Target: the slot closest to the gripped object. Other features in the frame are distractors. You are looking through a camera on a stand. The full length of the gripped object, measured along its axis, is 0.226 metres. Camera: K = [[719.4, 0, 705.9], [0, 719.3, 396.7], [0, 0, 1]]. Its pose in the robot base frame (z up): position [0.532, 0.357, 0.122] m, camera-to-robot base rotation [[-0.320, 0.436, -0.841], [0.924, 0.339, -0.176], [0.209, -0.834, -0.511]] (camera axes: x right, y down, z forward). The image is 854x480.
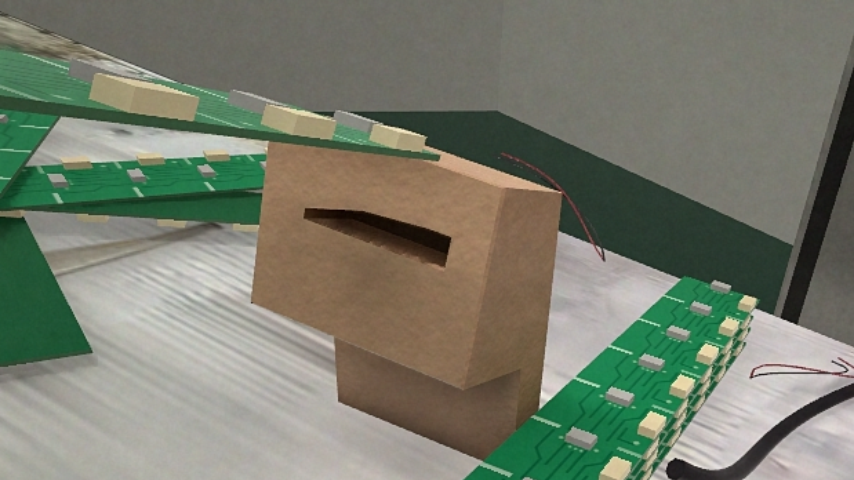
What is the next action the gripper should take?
Tilt the gripped object's tail end 5° to the far side, pivoting on its leading end. Shift the gripped object 18.2 mm toward the bottom of the picture and 5.5 mm to the far side. Then push it straight in.
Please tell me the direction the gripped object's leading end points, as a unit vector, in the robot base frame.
[-0.97, -0.08, -0.25]
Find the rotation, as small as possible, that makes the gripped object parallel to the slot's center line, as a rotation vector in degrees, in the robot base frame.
[1, 0, -5]
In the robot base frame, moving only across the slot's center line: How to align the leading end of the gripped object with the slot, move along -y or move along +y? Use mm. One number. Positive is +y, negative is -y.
-1.6
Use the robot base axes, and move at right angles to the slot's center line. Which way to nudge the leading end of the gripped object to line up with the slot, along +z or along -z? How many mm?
-z, 18.4 mm
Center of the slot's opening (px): [375, 227]
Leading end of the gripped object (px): [364, 127]
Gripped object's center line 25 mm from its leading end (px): [257, 108]
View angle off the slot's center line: 39°
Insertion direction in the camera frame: [0.26, -0.22, 0.94]
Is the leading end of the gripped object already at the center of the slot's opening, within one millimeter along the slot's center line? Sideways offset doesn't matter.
No
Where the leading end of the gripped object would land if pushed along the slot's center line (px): [396, 133]
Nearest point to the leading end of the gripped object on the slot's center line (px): [343, 227]
